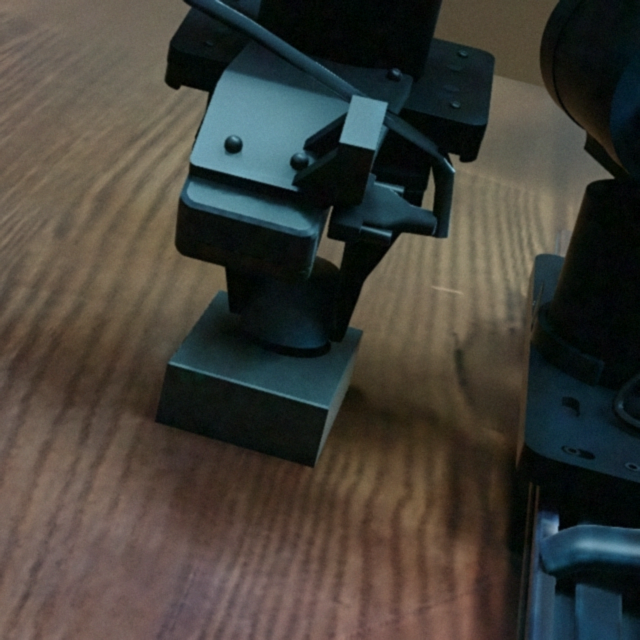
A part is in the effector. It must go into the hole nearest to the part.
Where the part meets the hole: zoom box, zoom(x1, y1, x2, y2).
zoom(180, 220, 350, 390)
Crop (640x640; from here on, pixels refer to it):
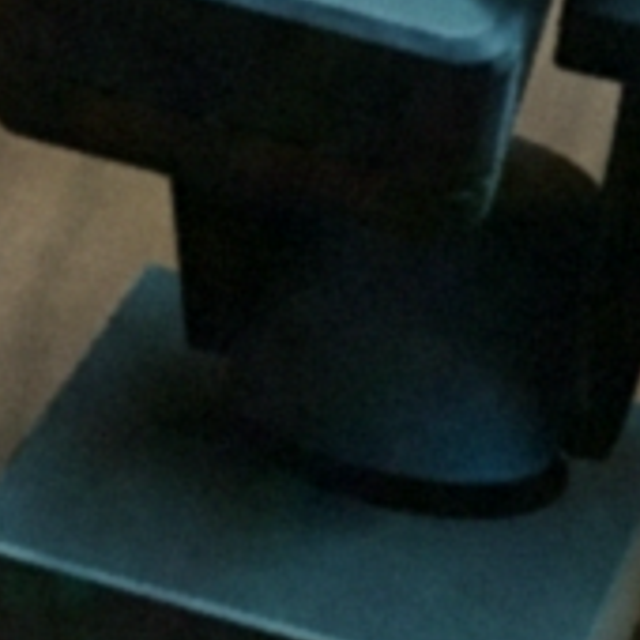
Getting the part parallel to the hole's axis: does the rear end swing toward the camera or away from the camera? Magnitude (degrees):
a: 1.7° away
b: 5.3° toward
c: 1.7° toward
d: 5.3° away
b
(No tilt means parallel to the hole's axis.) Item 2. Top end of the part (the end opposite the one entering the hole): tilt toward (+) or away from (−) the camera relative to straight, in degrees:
-5.3°
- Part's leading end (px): [385, 418]
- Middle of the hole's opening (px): [399, 440]
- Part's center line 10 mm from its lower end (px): [408, 319]
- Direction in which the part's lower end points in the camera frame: [-0.22, 0.93, 0.29]
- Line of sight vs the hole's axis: 67.2°
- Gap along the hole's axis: 2.3 mm
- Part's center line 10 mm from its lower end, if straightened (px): [408, 322]
